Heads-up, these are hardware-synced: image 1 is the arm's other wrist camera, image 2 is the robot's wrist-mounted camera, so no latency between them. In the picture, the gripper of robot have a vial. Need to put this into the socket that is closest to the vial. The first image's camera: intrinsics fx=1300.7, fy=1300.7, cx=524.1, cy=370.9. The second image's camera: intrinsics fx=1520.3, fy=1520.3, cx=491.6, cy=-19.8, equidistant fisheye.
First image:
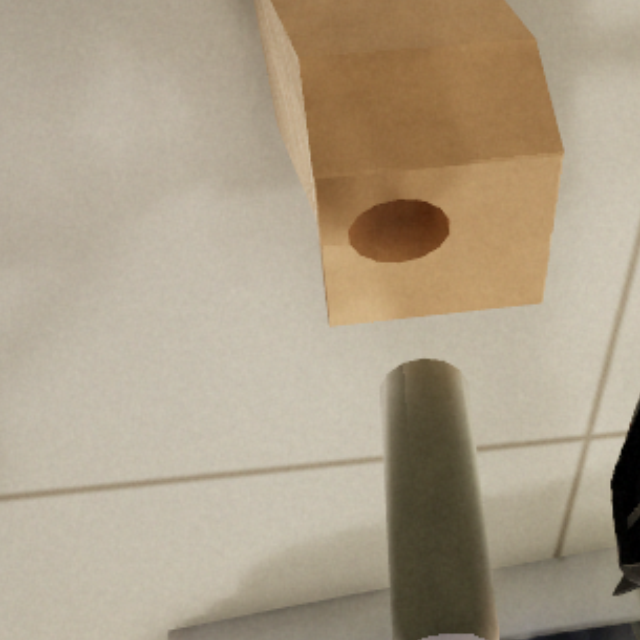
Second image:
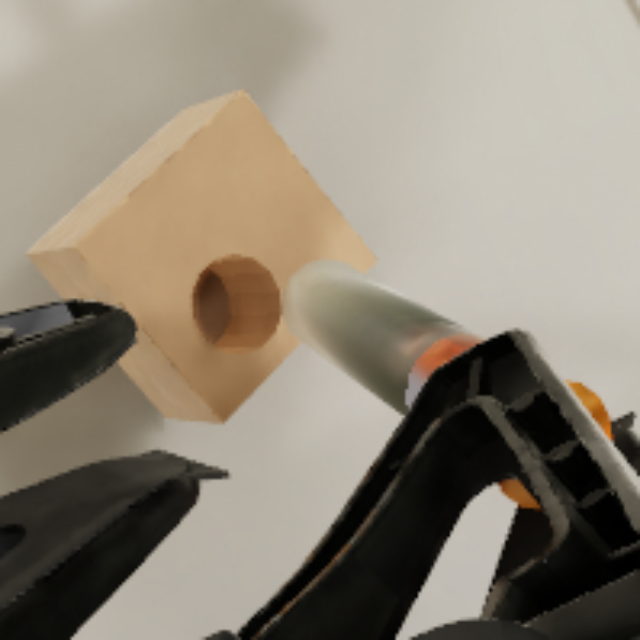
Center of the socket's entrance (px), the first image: (399, 232)
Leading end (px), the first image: (423, 387)
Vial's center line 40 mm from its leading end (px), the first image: (440, 582)
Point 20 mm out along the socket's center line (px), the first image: (414, 326)
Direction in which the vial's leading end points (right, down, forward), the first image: [-0.12, -0.67, 0.73]
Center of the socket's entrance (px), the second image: (237, 304)
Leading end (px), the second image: (322, 301)
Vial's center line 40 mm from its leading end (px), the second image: (417, 362)
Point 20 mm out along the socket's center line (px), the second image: (288, 301)
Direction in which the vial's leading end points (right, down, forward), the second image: [-0.43, -0.02, 0.90]
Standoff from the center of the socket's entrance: 32.3 mm
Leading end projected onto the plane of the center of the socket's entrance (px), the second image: (236, 307)
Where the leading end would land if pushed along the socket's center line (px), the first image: (398, 230)

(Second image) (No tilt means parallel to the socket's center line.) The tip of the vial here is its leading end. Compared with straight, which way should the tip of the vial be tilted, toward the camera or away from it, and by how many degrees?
Toward the camera, 10°

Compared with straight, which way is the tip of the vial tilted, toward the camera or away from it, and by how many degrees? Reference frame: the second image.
Away from the camera, 10°

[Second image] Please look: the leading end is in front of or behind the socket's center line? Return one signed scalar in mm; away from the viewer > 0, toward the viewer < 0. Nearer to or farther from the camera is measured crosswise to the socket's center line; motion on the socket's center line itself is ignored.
-0.2

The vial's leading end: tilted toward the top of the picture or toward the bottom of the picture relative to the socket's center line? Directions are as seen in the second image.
Up

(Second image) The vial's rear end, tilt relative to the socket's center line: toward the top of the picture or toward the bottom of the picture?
Down

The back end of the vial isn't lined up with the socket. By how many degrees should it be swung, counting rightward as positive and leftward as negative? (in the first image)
+3°

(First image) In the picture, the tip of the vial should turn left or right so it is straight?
left

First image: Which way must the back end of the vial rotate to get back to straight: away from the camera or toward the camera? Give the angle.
Away from the camera, 16°
